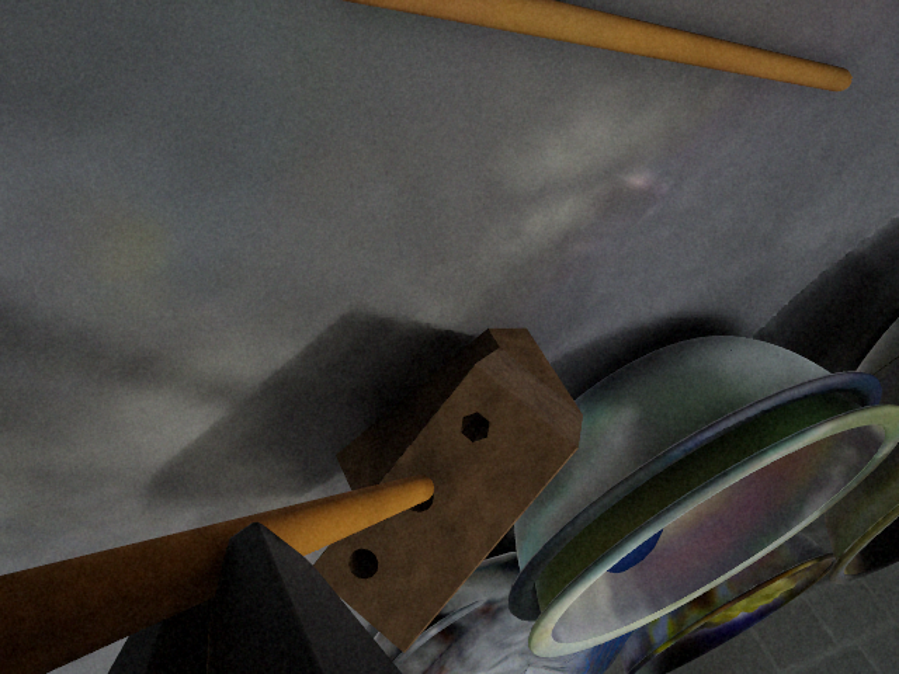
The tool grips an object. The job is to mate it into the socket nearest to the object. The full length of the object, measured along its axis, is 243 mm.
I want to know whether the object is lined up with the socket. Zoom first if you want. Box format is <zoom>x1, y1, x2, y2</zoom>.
<zoom>360, 430, 510, 580</zoom>
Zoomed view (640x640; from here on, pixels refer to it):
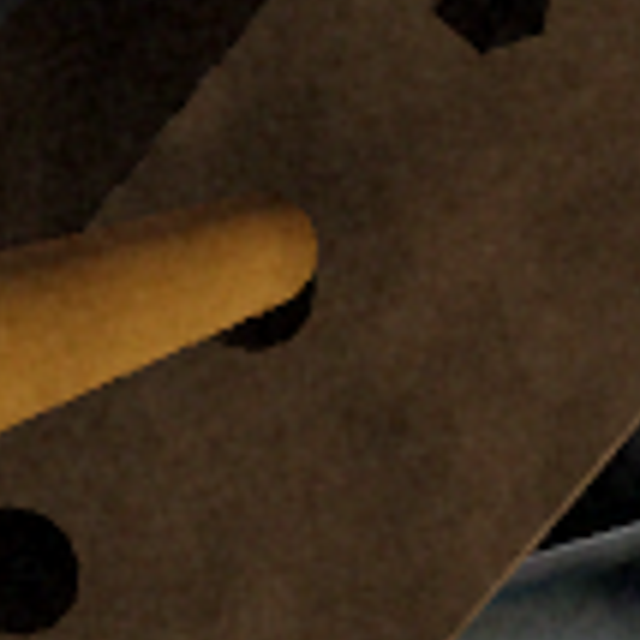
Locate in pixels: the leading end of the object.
(267, 246)
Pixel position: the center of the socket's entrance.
(249, 285)
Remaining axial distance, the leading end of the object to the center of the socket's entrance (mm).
3 mm
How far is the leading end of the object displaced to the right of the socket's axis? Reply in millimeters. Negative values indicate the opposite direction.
2
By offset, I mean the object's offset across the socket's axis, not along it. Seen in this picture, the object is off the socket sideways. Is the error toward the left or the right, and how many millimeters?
Toward the right, 2 mm
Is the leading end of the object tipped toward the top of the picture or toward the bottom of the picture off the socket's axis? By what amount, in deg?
10° down
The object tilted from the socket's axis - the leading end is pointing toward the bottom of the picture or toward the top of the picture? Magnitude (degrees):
10° down
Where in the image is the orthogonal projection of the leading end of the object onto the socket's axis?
(238, 298)
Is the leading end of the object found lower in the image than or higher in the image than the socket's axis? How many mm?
3 mm higher
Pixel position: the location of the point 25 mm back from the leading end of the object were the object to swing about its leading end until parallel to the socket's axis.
(167, 362)
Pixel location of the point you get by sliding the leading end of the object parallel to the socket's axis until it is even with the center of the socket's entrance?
(278, 233)
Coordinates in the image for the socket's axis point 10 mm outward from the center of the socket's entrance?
(212, 329)
